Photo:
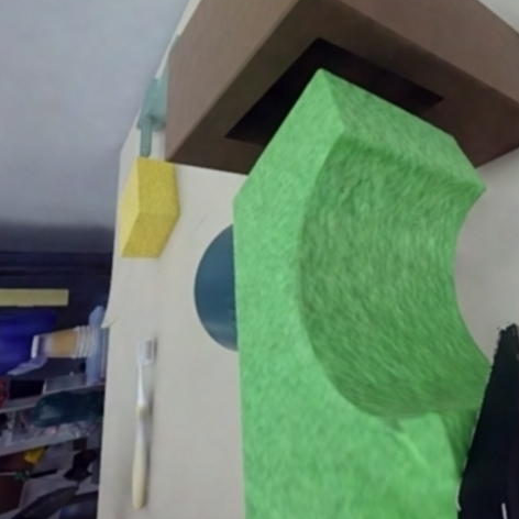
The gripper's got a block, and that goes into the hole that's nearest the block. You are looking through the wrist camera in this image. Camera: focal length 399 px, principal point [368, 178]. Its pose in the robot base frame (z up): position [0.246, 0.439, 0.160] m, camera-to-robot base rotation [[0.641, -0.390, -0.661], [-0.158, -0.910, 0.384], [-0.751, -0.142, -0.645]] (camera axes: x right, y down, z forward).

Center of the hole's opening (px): [334, 117]
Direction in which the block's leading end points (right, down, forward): [-0.25, -0.70, 0.66]
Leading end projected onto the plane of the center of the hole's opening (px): [337, 117]
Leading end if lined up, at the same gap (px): [342, 165]
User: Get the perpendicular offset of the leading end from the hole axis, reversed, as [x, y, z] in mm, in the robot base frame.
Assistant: [-0.3, 0.0, 0.6]
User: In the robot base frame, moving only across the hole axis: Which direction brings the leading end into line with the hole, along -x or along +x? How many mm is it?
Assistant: -x, 0.3 mm
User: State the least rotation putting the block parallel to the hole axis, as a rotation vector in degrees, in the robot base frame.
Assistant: [8, 0, -19]
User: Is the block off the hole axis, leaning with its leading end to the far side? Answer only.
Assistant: Yes
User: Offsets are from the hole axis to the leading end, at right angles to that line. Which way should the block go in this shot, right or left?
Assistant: It should go left.
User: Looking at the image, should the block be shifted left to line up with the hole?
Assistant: Yes
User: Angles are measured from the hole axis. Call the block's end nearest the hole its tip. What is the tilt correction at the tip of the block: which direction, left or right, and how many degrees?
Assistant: Right, 6°
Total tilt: 21°
